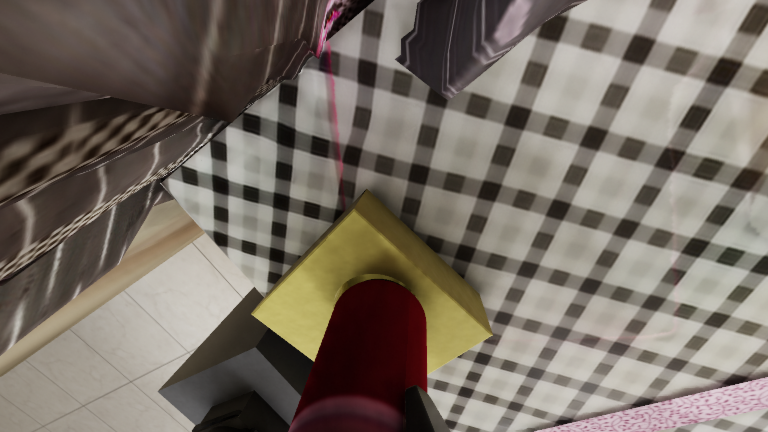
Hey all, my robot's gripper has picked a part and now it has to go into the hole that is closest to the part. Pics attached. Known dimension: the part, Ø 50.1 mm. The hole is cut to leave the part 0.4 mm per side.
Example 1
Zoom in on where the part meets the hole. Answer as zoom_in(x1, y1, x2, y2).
zoom_in(210, 132, 510, 432)
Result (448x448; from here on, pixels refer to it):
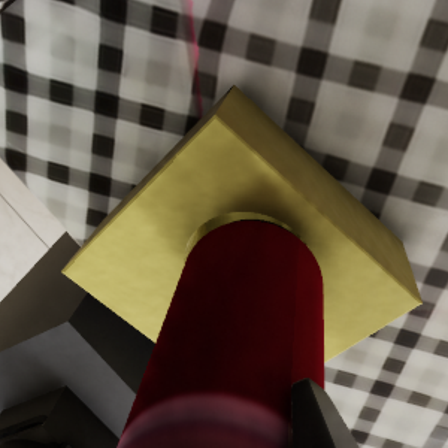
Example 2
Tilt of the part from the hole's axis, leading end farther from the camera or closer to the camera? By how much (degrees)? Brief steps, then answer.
If it were straight, the part would be seen about 42° from end-on
It's seen about 33° from end-on
Its rear end leans 42 - 33 = 9° closer to the camera, so its leading end points farther from the camera
So: 9° farther
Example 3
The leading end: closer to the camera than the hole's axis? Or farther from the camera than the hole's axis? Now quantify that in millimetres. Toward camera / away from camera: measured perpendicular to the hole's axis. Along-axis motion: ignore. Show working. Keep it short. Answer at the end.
Leading end at (254, 272), hole at (248, 268)
Gap along the axis ≈ 4.4 mm
Pushed straight in, it lands at (255, 264)
Its miss has a component of 4.9 px closer to the camera
Scale that way ≈ 2.07 px/mm
Offset = 4.9 / 2.07 = 2.4 mm
So: 2.4 mm closer
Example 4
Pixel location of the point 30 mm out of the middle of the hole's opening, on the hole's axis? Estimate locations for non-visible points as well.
(235, 332)
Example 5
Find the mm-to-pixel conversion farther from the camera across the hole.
2.1
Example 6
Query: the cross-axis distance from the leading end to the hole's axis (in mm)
3.4
